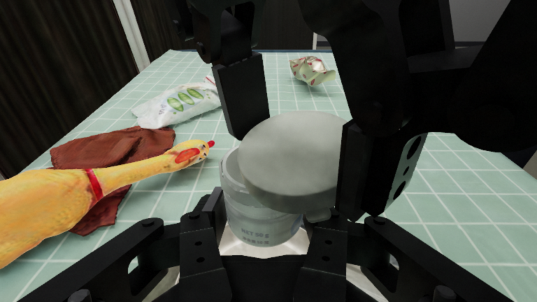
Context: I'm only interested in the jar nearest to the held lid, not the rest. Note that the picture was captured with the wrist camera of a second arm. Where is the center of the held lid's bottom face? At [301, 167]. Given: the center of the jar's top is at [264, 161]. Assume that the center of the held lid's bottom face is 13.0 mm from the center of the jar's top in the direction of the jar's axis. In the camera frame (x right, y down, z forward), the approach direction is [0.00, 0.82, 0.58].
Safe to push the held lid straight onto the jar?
Not yet. Tilt the held lid's top 9 deg right and 7 deg away from the camera, pivoting on its leading end. Move the held lid 18.1 mm left and 19.9 mm away from the camera. Then push it straight on.
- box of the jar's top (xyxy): [221, 139, 306, 190]
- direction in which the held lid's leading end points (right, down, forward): [0.16, 0.73, 0.66]
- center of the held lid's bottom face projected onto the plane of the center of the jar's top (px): [299, 188]
